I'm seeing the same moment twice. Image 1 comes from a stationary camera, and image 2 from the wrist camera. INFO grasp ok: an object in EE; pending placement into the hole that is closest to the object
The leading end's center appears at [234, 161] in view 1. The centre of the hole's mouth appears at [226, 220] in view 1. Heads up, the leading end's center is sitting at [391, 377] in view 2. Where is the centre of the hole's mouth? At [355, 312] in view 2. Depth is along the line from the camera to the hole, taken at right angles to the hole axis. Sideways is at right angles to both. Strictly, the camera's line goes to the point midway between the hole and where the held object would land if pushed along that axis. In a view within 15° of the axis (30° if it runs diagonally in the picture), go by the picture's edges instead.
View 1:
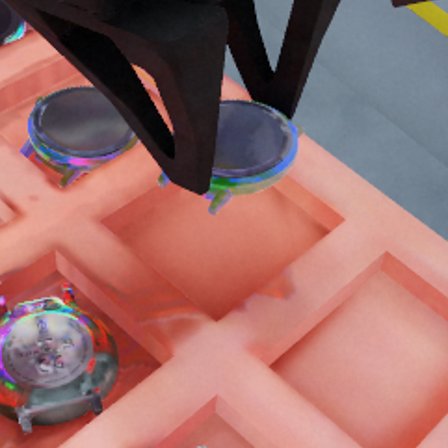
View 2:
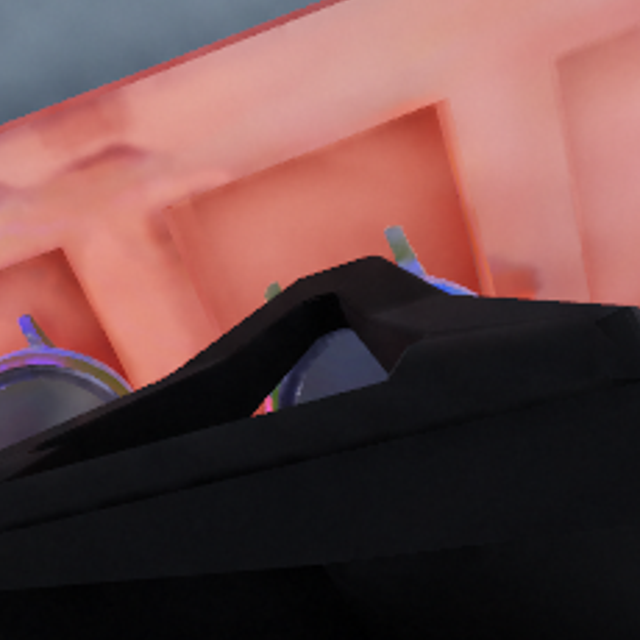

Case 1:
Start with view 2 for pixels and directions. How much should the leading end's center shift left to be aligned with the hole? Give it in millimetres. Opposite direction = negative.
0.7
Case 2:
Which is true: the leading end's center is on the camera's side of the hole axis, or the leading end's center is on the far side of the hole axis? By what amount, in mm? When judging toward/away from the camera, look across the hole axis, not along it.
far side, 0.5 mm
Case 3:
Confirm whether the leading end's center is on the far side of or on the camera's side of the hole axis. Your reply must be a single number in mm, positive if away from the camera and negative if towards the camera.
0.5
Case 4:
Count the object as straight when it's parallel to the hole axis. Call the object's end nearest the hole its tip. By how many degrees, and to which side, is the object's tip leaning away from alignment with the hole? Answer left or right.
7 degrees, right
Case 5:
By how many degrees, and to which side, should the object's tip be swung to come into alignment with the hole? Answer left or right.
7 degrees, left
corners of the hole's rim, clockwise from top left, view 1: [98, 221], [235, 134], [347, 220], [216, 323]
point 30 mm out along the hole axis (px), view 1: [232, 163]
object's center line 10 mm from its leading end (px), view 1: [233, 138]
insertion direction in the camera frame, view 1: [-0.18, 0.63, 0.75]
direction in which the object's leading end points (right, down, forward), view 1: [-0.07, 0.69, 0.72]
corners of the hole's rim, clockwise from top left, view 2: [155, 209], [450, 95], [521, 398], [279, 486]
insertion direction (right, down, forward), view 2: [-0.12, -0.47, 0.87]
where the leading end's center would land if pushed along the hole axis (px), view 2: [358, 313]
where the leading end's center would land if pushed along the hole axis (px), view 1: [227, 222]
